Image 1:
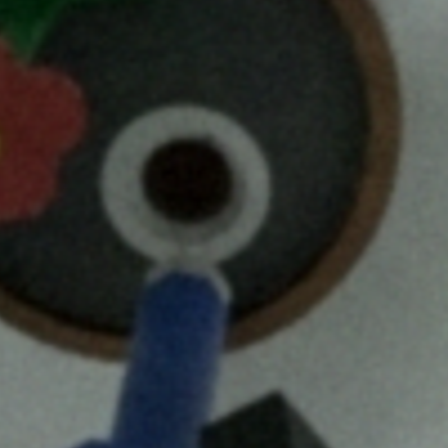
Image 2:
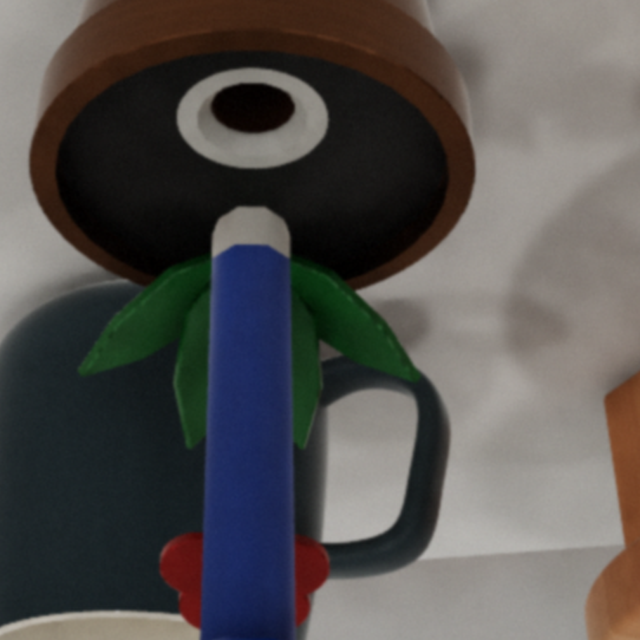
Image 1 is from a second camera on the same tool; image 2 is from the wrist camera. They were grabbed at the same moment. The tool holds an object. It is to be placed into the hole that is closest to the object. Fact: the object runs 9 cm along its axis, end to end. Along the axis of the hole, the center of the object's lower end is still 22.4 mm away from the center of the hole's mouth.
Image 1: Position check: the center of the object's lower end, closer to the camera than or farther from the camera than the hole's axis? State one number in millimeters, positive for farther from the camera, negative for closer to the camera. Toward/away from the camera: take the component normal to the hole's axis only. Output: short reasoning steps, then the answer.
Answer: Image 1: leading end at [187, 285], hole at [185, 187]
Image 2: leading end at [251, 226], hole at [252, 121]
Let g be the gap along the axis, d the offset away from image 1's camera, and s the offset to the right in image 1
s ≈ 3.5 mm
In image 1 it looks 11.2 mm out along the axis: 0.35 g + 0.93 d - 0.02 s = 11.2
In image 2 it looks 13.7 mm out along the axis: 0.76 g - 0.46 d - 0.47 s = 13.7
Solving: g = 22.4 mm, d = 3.7 mm
So: 3.7

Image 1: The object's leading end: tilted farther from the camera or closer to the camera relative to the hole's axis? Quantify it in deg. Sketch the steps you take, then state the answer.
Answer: Leading end at [187, 285]
30 mm back along its center line: [164, 407]
If it were straight, that would be at [159, 394]
The difference has a component of 10.7 px farther from the camera
At about 8.38 px/mm, that's 10.7 / 8.38 = 1.3 mm
Its rear end leans asin(1.3 / 30) = 2° that way, so its leading end points closer to the camera
So: 2° closer

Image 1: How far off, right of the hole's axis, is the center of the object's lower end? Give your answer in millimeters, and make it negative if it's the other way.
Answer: 3.5

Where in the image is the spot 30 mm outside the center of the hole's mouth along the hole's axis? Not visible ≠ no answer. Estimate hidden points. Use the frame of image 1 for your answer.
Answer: [159, 275]

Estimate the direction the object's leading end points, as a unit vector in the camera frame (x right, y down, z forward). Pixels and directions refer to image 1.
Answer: [0.08, -0.45, 0.89]

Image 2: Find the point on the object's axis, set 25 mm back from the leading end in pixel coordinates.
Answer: [249, 388]

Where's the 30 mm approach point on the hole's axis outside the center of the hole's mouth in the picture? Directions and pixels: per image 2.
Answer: [248, 294]

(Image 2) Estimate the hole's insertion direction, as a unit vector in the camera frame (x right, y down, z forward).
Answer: [0.02, -0.85, 0.52]

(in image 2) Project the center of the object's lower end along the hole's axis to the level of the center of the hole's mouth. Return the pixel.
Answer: [253, 97]

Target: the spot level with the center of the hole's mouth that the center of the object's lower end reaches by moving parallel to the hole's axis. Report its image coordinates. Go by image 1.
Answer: [204, 219]
